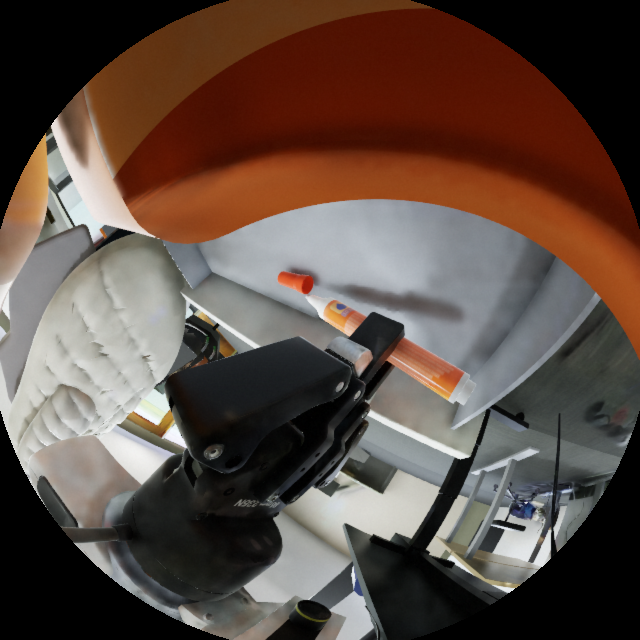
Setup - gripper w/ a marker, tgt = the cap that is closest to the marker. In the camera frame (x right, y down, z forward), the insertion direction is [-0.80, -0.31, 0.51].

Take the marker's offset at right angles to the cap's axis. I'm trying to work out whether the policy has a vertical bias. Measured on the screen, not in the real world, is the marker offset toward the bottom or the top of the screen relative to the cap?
Bottom
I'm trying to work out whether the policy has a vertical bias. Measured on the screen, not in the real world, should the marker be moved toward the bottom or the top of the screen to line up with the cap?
Top
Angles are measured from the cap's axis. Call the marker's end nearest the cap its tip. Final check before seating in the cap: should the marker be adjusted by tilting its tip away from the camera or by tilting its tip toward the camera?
It should be adjusted by tilting its tip 11.6° toward the camera.
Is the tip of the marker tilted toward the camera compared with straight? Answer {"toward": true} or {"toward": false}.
{"toward": false}
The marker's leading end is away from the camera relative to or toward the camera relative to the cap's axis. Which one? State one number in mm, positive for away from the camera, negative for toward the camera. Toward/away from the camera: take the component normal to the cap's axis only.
2
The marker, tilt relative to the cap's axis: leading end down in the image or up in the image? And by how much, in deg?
up, 7.7 degrees
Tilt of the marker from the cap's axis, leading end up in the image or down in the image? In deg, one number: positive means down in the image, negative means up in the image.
-7.7
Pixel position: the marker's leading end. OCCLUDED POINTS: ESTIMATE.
(306, 296)
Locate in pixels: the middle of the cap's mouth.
(307, 285)
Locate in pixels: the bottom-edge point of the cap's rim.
(304, 293)
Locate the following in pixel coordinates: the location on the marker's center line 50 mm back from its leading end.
(355, 324)
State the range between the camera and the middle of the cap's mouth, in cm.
17.1 cm
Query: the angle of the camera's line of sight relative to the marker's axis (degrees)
43.3 degrees
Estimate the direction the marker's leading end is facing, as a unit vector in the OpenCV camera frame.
[-0.63, -0.42, 0.65]
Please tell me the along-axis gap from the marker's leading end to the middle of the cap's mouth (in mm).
1 mm
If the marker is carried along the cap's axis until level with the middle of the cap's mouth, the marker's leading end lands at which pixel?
(305, 295)
